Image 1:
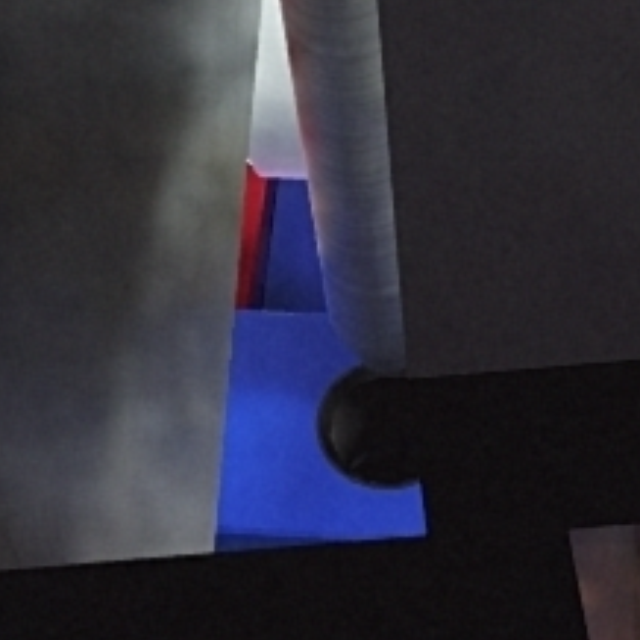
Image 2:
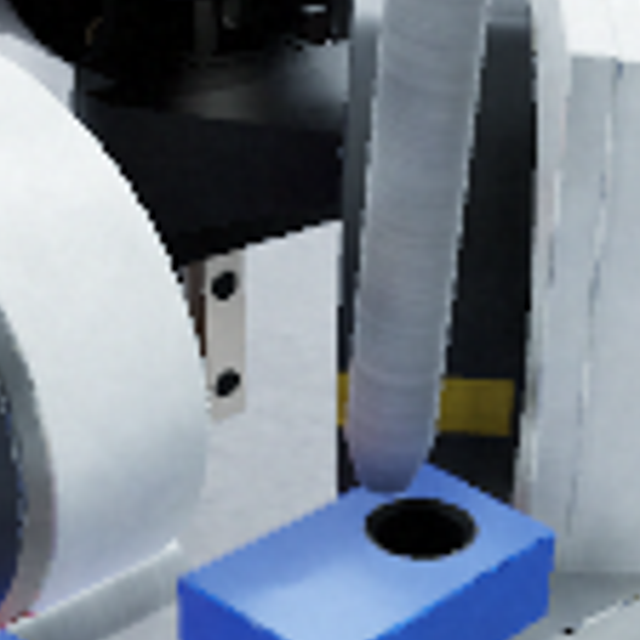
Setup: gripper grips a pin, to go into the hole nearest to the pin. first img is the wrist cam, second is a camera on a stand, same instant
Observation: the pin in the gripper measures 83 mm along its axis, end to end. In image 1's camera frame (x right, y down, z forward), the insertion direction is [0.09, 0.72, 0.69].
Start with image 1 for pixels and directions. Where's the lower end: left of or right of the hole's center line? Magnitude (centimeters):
0.05 cm right
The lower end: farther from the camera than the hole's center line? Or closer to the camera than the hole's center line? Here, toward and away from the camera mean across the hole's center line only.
Farther
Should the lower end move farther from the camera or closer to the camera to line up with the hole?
Closer
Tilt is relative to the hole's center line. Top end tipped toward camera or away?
toward
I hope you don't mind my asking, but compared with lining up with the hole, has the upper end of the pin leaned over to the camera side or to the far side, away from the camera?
Camera side
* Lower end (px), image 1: (387, 345)
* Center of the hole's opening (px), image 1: (389, 423)
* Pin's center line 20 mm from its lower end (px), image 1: (366, 176)
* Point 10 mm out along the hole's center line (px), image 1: (378, 336)
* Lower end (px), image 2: (384, 484)
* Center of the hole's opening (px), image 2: (421, 528)
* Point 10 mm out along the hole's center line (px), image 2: (427, 428)
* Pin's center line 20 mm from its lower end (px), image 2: (406, 277)
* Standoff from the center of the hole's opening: 0.27 cm
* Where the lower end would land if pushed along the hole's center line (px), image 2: (383, 509)
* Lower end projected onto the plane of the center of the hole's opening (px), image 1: (390, 367)
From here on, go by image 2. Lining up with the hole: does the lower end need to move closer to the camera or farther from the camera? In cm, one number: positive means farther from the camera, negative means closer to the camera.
-0.25
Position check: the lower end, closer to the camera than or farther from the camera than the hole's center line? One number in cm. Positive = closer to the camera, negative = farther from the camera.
-0.25
